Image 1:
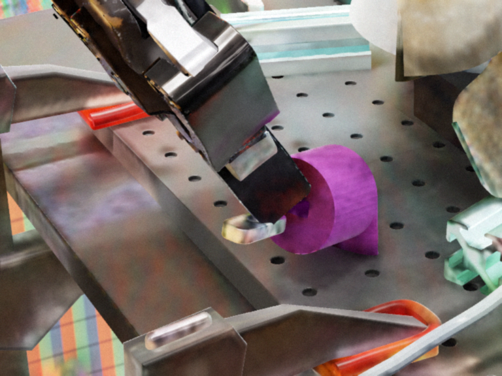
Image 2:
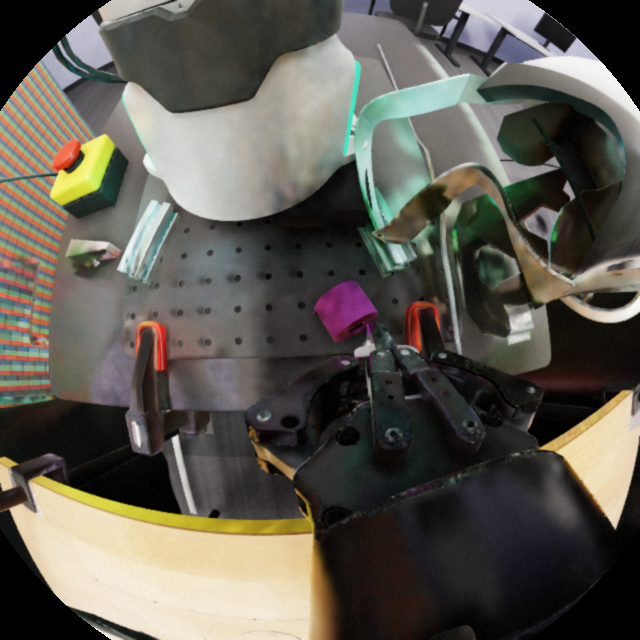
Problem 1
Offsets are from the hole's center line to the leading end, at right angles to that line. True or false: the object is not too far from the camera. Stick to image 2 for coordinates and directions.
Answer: False
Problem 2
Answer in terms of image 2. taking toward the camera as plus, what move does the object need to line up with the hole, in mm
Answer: +3 mm
